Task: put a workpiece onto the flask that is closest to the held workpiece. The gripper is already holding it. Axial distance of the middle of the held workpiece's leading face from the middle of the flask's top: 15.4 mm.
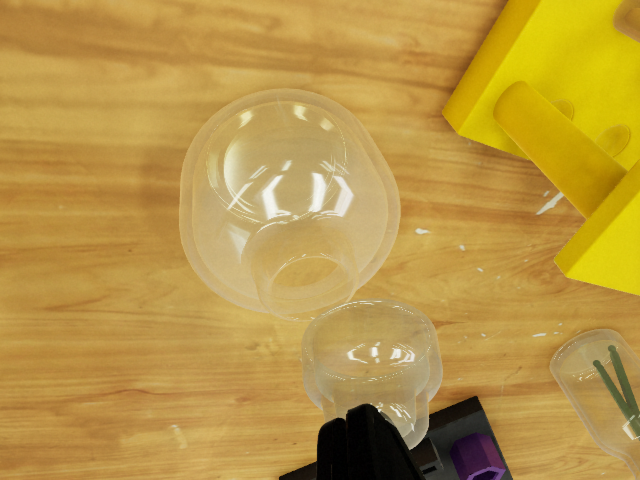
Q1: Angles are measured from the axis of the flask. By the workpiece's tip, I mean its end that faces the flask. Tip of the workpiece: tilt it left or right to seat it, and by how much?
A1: Left by 11°

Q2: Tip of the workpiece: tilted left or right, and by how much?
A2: Right by 11°

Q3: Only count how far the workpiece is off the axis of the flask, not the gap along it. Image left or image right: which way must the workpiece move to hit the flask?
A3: Image left

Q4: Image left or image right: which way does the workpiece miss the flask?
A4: Image right

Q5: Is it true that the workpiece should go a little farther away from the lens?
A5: No

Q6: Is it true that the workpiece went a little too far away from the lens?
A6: Yes

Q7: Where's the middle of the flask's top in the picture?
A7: (310, 289)

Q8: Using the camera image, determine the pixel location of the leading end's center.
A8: (368, 342)

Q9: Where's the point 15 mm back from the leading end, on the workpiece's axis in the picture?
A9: (373, 386)

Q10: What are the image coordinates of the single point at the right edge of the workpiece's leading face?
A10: (436, 331)

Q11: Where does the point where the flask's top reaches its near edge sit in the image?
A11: (298, 254)

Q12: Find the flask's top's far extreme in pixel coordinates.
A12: (320, 320)

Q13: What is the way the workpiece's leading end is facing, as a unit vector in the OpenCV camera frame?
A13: [-0.01, -0.66, 0.75]

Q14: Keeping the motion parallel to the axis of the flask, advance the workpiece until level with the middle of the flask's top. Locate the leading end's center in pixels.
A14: (355, 303)

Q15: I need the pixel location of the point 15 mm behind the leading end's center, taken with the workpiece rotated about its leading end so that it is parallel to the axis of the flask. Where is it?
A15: (383, 384)
